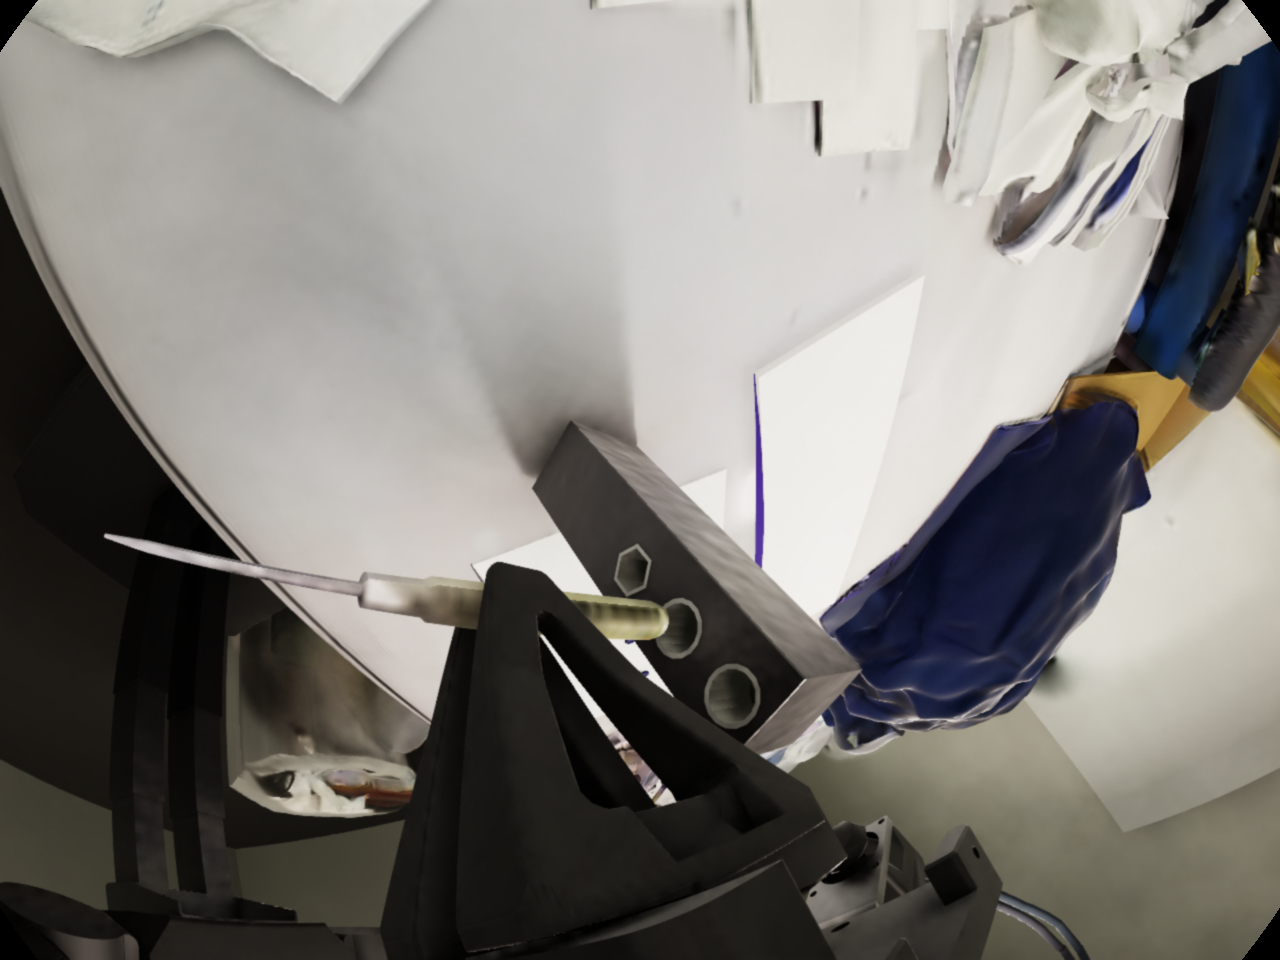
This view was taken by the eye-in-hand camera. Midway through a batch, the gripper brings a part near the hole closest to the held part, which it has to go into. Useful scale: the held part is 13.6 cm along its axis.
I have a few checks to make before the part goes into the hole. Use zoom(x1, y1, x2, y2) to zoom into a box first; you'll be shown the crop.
zoom(540, 510, 730, 700)
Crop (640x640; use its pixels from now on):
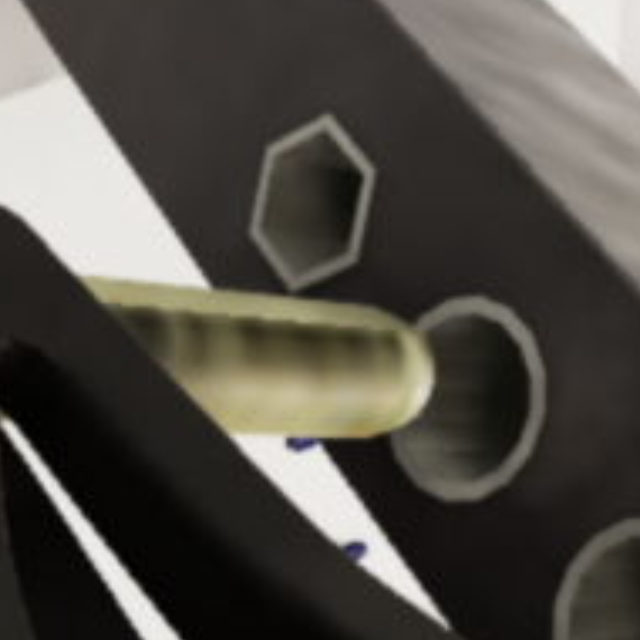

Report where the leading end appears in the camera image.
[402, 375]

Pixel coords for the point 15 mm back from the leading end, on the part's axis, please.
[282, 367]

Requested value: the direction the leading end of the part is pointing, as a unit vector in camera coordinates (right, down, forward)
[0.66, 0.24, 0.71]

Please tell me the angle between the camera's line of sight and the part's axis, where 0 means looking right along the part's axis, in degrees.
39

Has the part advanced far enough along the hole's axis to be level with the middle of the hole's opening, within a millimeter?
No

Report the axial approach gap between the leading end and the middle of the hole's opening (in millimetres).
6

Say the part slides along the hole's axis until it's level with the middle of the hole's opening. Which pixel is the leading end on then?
[445, 377]

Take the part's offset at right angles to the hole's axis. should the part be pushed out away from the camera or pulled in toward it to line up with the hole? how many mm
pulled in toward the camera, 2 mm

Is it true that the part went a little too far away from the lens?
Yes

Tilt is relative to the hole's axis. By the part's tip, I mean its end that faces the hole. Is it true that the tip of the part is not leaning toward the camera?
Yes

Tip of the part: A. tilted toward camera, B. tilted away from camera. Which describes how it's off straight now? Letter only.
B

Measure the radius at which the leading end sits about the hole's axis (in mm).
3
